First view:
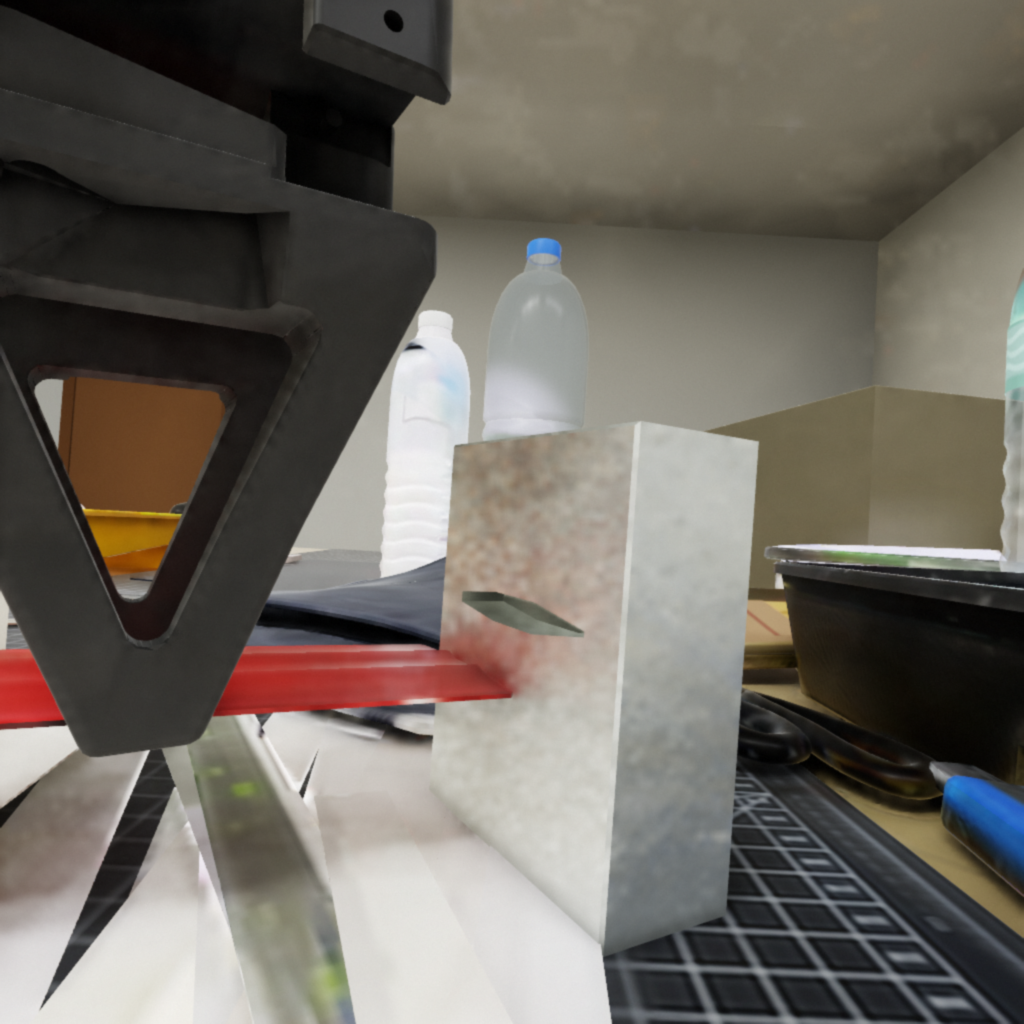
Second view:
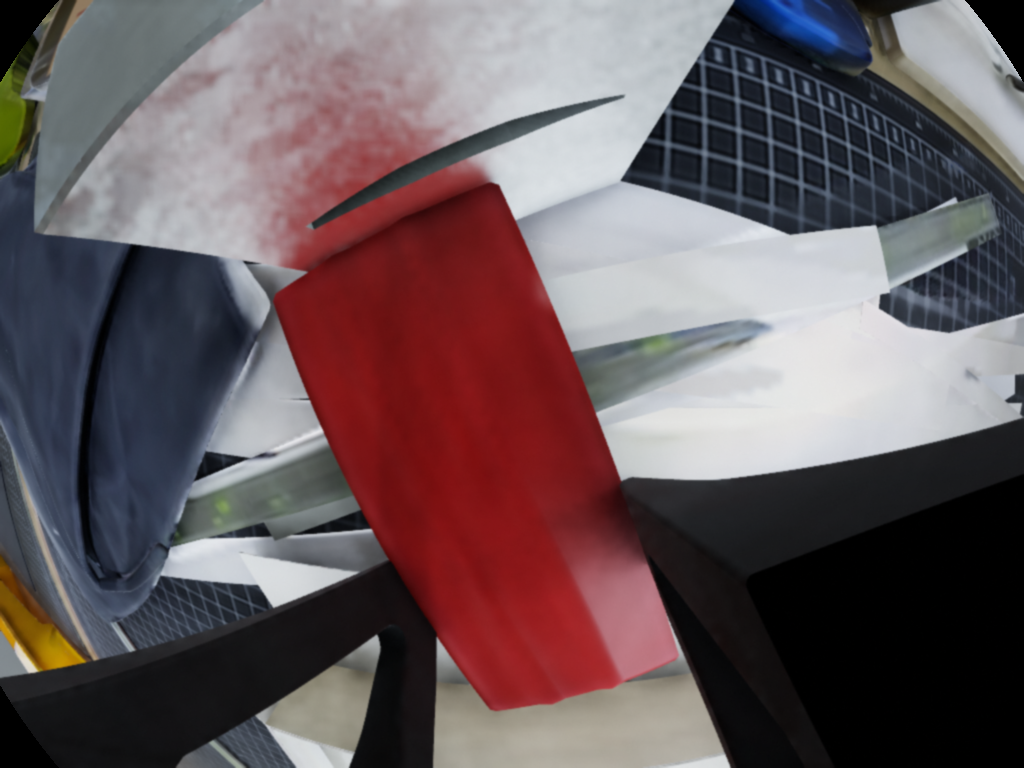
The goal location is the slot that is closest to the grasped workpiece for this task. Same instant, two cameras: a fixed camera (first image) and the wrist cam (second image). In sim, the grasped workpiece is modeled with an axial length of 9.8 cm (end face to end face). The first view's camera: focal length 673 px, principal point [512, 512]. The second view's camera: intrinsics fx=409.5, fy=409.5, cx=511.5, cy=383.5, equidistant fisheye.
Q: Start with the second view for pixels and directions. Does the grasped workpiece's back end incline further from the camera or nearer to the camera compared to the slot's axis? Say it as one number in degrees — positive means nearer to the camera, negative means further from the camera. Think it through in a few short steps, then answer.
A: If it were straight, the grasped workpiece would be seen about 71° from end-on
It's seen about 69° from end-on
Its back end leans 71 - 69 = 2° nearer to the camera, so its leading end points further from the camera
Answer: +2
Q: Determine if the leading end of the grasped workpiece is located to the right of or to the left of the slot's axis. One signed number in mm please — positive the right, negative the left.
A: -16.0
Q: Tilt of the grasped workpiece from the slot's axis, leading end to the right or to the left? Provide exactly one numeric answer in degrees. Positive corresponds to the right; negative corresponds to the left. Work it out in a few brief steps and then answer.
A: Leading end at [374, 237]
50 mm back along its center line: [493, 515]
If it were straight, that would be at [491, 513]
The difference has a component of 1.5 px to the right
At about 5.87 px/mm, that's 1.5 / 5.87 = 0.3 mm
Its back end leans asin(0.3 / 50) = 0° that way
Answer: 0
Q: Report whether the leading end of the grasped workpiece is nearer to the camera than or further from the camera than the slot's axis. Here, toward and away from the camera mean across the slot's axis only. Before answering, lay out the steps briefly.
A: The second view: leading end at [374, 237], slot at [462, 150]
The first view: leading end at [463, 668], slot at [513, 612]
Let g be the gap along the axis, d the offset away from the second view's camera, and s the offset to the right in the second view
s ≈ -16.0 mm
In the second view it looks 6.8 mm out along the axis: 0.9 g + 0.43 d + 0.07 s = 6.8
In the first view it looks 11.7 mm across the axis (down is positive): 0.95 d + 0.32 s = 11.7
Solving: g = 0.3 mm, d = 17.7 mm
Answer: Further
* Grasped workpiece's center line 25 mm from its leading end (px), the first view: [348, 672]
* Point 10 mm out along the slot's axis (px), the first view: [466, 613]
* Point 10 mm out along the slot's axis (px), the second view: [492, 218]
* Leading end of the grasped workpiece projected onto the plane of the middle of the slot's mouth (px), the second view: [373, 235]
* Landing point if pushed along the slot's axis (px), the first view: [464, 668]
